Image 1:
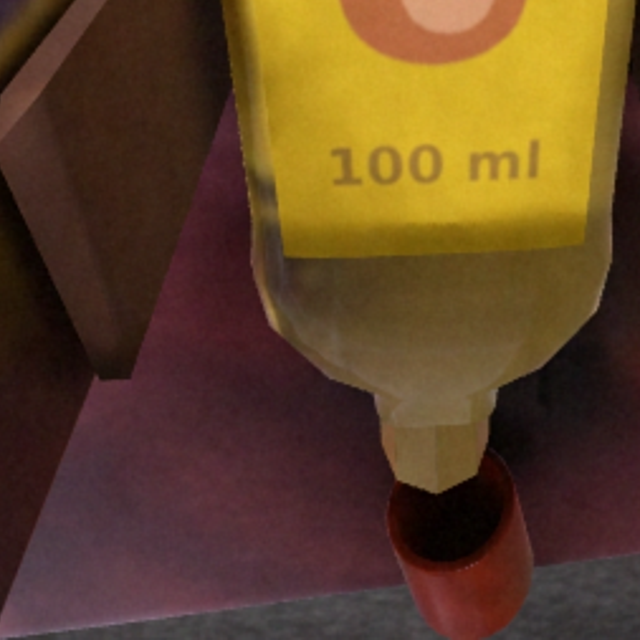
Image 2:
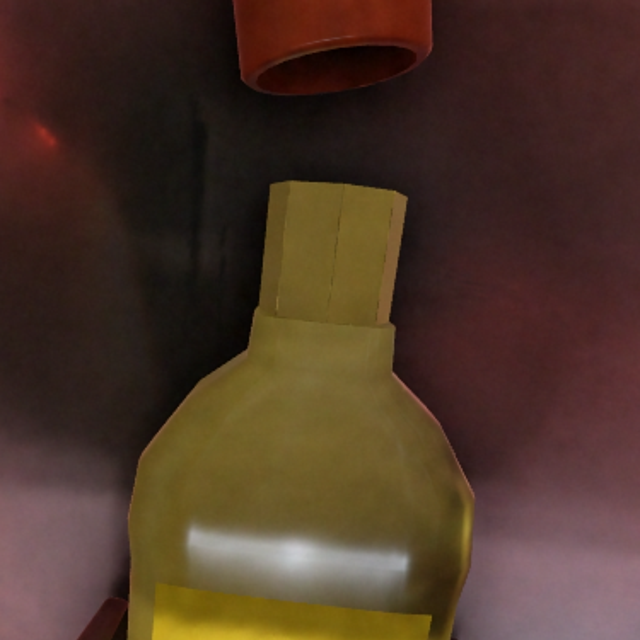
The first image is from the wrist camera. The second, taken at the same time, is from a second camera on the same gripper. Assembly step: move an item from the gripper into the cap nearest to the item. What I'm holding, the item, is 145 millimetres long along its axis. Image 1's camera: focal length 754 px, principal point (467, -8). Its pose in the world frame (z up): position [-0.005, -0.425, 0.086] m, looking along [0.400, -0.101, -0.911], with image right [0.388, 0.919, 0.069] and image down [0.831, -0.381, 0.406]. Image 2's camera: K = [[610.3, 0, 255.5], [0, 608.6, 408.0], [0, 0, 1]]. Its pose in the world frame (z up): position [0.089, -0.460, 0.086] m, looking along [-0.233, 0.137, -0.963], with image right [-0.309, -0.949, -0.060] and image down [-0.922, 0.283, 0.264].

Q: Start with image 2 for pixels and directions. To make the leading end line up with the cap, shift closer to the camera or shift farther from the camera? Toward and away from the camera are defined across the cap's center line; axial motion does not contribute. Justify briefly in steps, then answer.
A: Image 2: leading end at (338, 190), cap at (335, 72)
Image 1: leading end at (435, 439), cap at (449, 500)
Let g be the gap along the axis, d the offset away from image 2's camera, and s the offset to the right in image 2
s ≈ -0.5 mm
In image 2 it looks 12.1 mm out along the axis: 0.97 g + 0.23 d = 12.1
In image 1 it looks 7.7 mm out along the axis: 0.55 g + 0.82 d + 0.16 s = 7.7
Solving: g = 12.2 mm, d = 1.3 mm
Answer: closer

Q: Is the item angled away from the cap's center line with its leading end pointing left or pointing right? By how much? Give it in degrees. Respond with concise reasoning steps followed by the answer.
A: Leading end at (338, 190)
50 mm back along its center line: (291, 573)
If it were straight, that would be at (365, 573)
The difference has a component of 73.9 px left
At about 7.33 px/mm, that's 73.9 / 7.33 = 10.1 mm
Its rear end leans asin(10.1 / 50) = 12° that way, so its leading end points right
Answer: 12 degrees right
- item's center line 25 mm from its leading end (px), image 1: (434, 317)
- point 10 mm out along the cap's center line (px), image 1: (435, 458)
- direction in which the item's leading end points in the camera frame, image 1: [-0.01, 0.91, 0.42]
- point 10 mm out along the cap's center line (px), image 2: (342, 169)
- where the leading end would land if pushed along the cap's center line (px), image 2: (330, 76)
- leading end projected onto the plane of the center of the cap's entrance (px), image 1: (451, 489)

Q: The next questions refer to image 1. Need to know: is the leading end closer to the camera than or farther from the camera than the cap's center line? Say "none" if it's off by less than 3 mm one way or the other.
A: none

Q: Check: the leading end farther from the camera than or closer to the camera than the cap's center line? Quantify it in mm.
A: 1.3 mm farther
